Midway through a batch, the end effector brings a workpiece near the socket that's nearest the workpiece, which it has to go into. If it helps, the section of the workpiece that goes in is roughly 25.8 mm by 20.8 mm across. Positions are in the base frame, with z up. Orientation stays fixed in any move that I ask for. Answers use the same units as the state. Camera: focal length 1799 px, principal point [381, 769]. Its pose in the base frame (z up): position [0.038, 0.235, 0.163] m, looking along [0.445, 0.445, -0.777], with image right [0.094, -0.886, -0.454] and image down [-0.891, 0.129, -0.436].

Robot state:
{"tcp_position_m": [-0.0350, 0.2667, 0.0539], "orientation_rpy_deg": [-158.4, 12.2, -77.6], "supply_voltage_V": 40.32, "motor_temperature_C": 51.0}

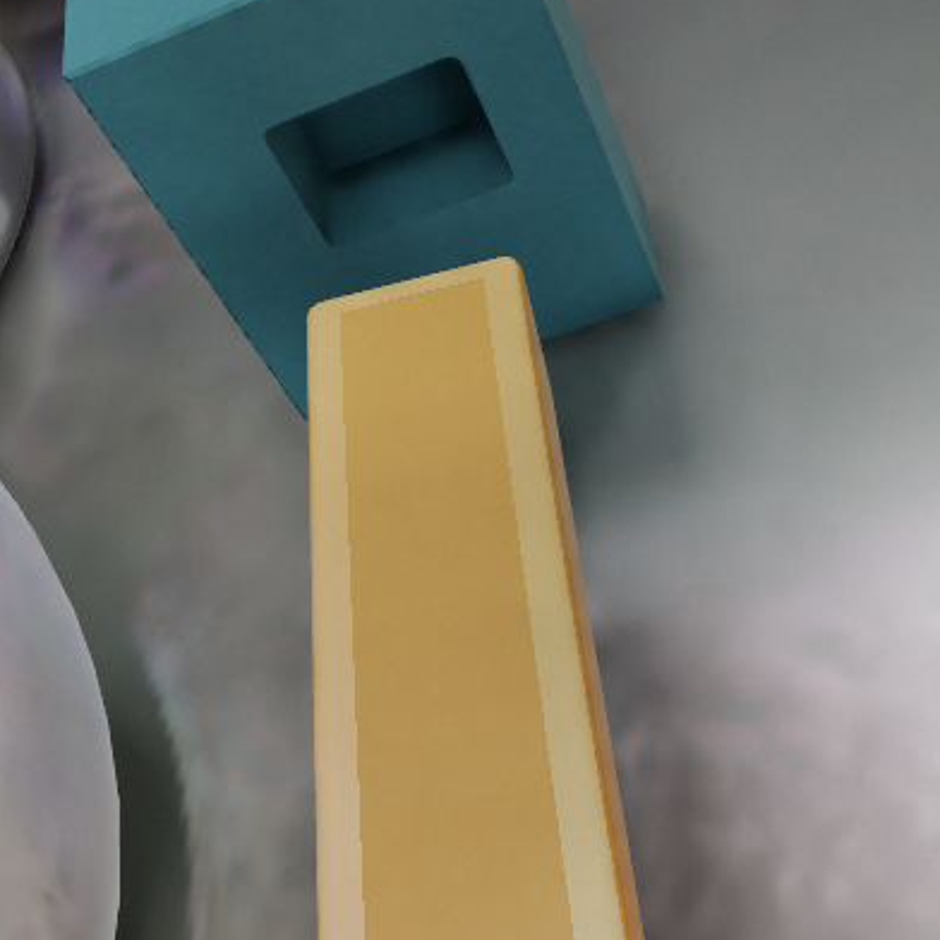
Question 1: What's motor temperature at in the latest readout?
51.0 C
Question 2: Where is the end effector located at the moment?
[-0.0350, 0.2667, 0.0539]
